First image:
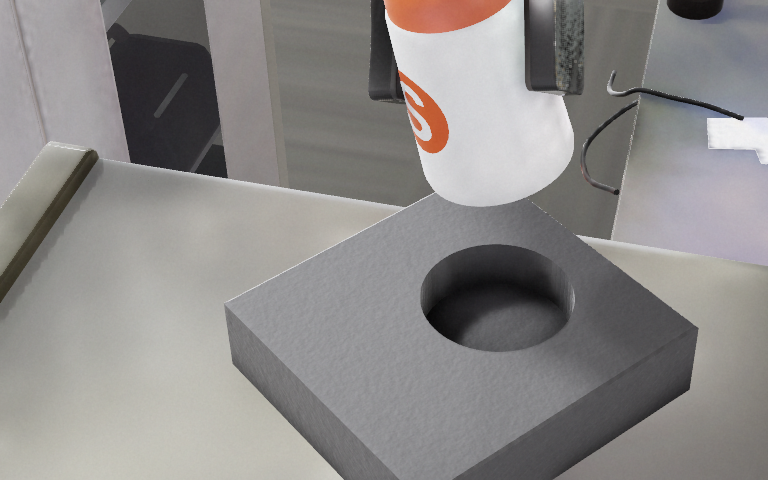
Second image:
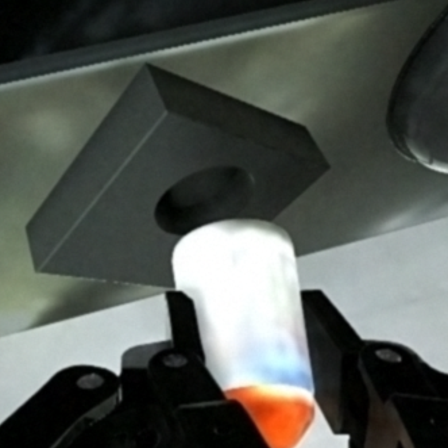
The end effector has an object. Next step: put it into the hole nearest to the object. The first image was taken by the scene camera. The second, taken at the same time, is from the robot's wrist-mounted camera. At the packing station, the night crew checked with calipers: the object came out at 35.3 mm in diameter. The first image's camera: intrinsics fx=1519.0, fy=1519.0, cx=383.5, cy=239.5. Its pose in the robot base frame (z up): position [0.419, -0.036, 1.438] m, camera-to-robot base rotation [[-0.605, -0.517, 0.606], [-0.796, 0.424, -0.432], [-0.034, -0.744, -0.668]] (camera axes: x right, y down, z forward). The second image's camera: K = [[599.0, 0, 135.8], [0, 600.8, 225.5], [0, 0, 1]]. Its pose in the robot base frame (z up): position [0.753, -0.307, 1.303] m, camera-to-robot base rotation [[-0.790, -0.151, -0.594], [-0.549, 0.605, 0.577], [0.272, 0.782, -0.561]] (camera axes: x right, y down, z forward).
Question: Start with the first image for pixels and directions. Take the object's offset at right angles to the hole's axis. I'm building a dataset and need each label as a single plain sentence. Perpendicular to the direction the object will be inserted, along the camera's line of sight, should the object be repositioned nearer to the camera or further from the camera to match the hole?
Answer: It should be repositioned nearer to the camera.
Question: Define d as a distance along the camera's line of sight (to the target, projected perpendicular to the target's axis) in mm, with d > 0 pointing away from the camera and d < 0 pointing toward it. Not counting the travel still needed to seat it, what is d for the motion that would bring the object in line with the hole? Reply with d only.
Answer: -15.2
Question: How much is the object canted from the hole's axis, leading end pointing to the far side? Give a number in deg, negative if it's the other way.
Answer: -1
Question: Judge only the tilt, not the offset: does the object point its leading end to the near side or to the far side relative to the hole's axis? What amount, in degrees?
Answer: near side, 1 degree
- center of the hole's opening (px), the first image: [497, 296]
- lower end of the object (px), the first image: [500, 158]
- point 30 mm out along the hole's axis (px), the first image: [499, 199]
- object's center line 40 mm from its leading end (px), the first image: [459, 14]
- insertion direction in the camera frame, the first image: [0.03, 0.74, 0.67]
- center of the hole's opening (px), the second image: [204, 202]
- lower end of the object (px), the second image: [231, 250]
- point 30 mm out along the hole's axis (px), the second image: [236, 275]
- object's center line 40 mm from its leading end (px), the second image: [250, 383]
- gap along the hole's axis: 29.4 mm
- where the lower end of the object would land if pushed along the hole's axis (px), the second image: [198, 177]
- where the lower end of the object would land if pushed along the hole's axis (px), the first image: [497, 252]
